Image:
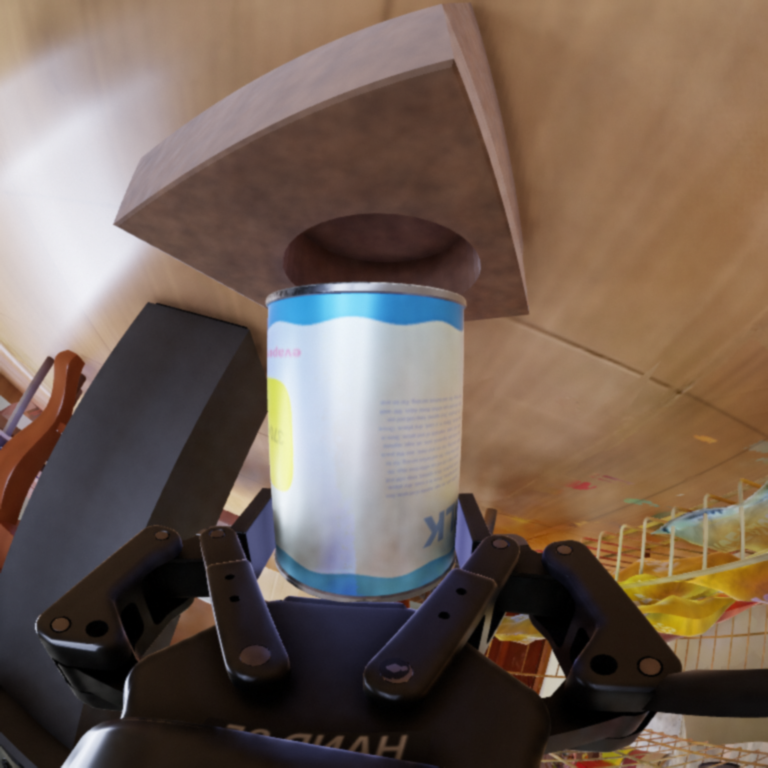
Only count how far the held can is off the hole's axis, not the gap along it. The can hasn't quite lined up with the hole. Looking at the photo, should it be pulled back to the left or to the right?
It should be pulled back to the right.
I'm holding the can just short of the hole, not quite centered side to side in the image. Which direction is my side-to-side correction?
Rightward.
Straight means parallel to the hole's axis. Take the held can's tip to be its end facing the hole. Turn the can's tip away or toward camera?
away
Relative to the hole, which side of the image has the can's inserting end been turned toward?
Left
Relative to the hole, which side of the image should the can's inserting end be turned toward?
Right
